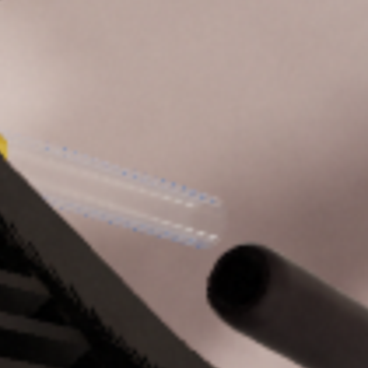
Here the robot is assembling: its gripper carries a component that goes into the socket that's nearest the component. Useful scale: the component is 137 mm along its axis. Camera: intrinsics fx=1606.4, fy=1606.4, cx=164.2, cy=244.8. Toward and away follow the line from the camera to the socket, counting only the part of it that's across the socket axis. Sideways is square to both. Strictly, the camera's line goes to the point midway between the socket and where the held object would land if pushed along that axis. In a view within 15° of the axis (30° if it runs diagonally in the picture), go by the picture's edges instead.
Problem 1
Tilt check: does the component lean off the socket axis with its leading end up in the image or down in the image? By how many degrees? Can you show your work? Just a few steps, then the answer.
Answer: Leading end at [207, 222]
20 mm back along its center line: [74, 182]
If it were straight, that would be at [86, 146]
The difference has a component of 37.1 px down in the image
At about 10.35 px/mm, that's 37.1 / 10.35 = 3.6 mm
Its tail end leans asin(3.6 / 20) = 10° that way, so its leading end points up in the image
Answer: 10 deg up
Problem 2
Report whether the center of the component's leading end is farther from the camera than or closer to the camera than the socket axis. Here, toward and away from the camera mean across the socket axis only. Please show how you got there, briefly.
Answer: Leading end at [207, 222], socket at [238, 280]
Gap along the axis ≈ 2.5 mm
Pushed straight in, it lands at [221, 231]
Its miss has a component of 40.8 px farther from the camera
Scale that way ≈ 6.99 px/mm
Offset = 40.8 / 6.99 = 5.8 mm
Answer: farther
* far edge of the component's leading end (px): [190, 212]
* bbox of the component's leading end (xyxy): [187, 196, 228, 248]
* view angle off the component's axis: 42 deg
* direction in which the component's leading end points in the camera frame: [0.66, 0.18, 0.73]
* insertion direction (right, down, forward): [0.61, 0.36, 0.71]
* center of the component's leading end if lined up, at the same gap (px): [225, 272]
